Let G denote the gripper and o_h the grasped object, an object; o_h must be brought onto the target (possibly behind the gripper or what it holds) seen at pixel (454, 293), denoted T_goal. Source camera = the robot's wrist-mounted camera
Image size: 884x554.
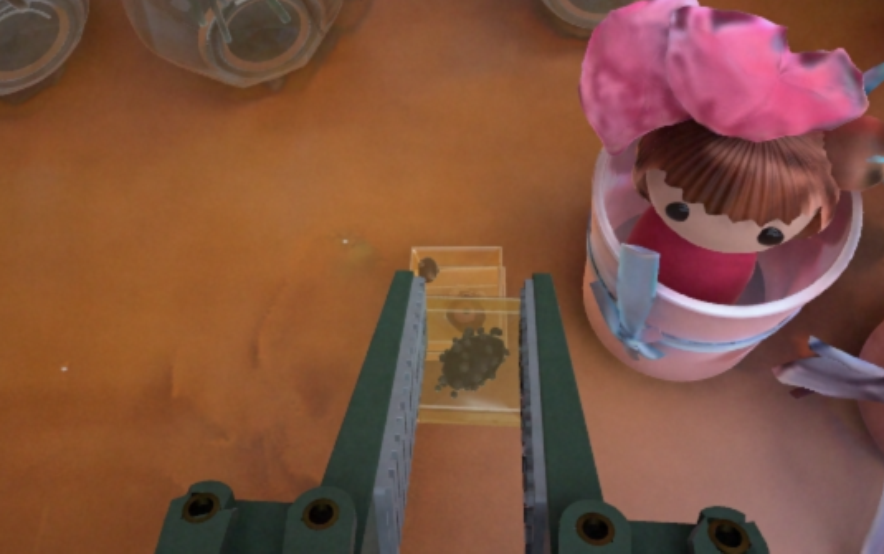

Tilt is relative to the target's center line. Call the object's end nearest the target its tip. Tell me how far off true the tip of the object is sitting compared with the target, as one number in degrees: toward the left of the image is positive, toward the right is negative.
3°
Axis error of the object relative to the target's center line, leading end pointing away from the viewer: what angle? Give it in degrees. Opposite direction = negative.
0
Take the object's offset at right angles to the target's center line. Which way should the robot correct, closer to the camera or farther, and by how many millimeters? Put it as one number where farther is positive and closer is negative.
+27.5 mm
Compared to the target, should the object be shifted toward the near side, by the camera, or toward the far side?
Toward the far side, 27.5 mm.
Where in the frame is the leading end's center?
x=473, y=366
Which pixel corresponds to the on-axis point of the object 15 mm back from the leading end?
x=471, y=352
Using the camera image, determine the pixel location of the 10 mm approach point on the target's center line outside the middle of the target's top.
x=451, y=283
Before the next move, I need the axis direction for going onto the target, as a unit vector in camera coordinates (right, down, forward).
[0.13, 0.40, 0.91]
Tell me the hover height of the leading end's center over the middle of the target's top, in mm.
17.5 mm
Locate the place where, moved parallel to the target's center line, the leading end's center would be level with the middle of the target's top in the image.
x=477, y=378
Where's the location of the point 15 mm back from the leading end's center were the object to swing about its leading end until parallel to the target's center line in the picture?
x=468, y=353
